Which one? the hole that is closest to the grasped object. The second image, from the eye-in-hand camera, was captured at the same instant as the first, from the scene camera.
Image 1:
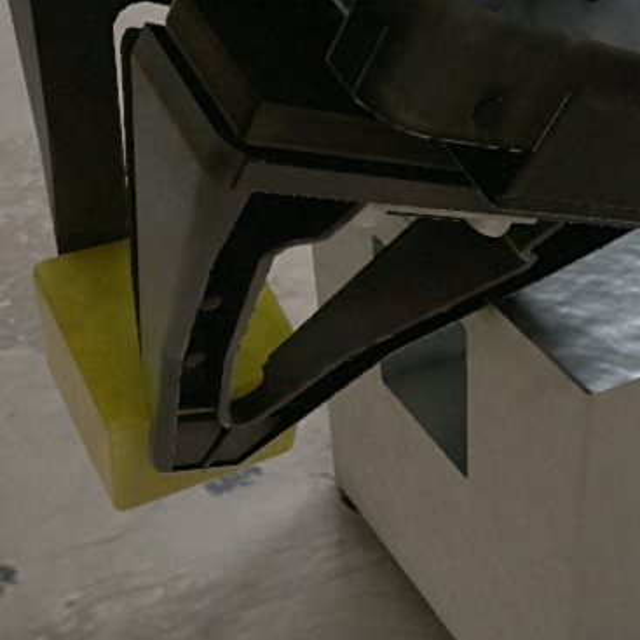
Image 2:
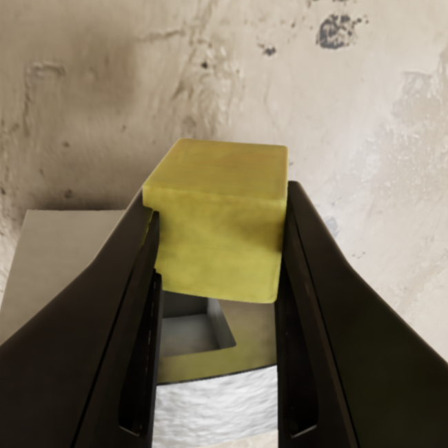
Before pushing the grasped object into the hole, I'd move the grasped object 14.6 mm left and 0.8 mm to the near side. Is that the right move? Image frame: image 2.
Not yet. Roll the grasped object 25.1° counterclockwise, as seen from its rear end. Then make that move, and push it straight in.

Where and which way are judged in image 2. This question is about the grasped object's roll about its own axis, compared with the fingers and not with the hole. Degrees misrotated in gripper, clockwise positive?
+9.8°

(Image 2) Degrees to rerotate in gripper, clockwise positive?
-9.8°
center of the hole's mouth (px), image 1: x=419, y=356
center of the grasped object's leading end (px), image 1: x=264, y=336
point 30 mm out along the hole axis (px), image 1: x=244, y=413
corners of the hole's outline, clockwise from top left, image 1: x=371, y=231, x=466, y=327, x=467, y=480, x=381, y=380
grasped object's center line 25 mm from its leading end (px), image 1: x=107, y=384
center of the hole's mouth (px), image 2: x=166, y=315
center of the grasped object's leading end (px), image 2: x=221, y=262
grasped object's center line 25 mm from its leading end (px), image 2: x=223, y=181
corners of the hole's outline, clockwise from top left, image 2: x=107, y=284, x=208, y=276, x=237, y=346, x=113, y=360
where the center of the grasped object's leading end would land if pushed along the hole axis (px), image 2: x=218, y=314
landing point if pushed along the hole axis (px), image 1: x=379, y=302

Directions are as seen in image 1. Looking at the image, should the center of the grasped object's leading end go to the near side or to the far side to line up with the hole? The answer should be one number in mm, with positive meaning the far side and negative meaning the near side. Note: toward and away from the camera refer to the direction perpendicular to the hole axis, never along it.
-10.0

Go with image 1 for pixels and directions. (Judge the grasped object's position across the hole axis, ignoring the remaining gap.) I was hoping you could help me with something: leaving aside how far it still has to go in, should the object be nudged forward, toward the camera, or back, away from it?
forward
